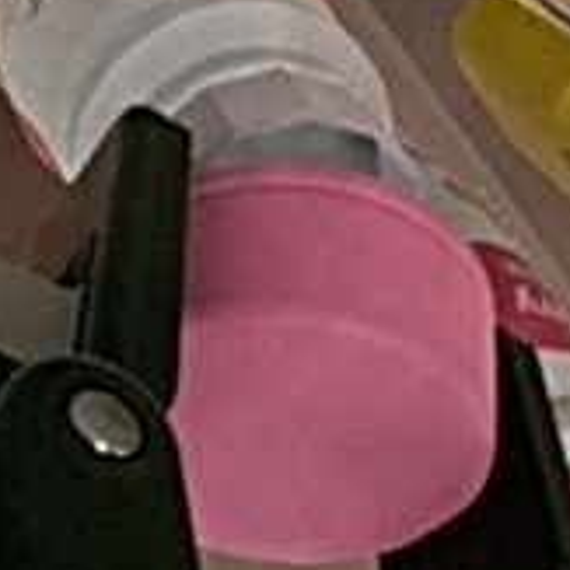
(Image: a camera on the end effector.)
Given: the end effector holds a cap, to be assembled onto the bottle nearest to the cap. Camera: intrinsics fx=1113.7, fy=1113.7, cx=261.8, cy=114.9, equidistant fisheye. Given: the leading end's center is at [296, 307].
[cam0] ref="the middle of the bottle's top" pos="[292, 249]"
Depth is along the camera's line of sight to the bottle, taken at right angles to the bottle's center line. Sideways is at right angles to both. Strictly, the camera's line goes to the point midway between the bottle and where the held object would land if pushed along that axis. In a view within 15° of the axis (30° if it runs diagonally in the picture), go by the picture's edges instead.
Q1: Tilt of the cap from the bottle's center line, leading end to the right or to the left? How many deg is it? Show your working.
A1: Leading end at [296, 307]
10 mm back along its center line: [286, 382]
If it were straight, that would be at [328, 362]
The difference has a component of 45.9 px to the left
At about 10.57 px/mm, that's 45.9 / 10.57 = 4.3 mm
Its rear end leans asin(4.3 / 10) = 25° that way, so its leading end points to the right
Final answer: 25 degrees right
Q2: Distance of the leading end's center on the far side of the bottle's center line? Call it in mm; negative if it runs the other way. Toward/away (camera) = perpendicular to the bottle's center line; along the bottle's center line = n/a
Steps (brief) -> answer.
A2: Leading end at [296, 307], bottle at [292, 249]
Gap along the axis ≈ 11.4 mm
Pushed straight on, it lands at [264, 252]
Its miss has a component of 12.1 px nearer to the camera
Scale that way ≈ 7.46 px/mm
Offset = 12.1 / 7.46 = 1.6 mm
Final answer: -1.6
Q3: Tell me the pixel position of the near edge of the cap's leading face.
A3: [206, 165]
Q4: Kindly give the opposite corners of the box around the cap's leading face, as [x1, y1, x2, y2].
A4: [105, 155, 490, 425]
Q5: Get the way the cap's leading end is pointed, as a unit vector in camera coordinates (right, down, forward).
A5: [0.11, -0.60, 0.79]
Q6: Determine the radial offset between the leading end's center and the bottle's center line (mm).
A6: 3.2
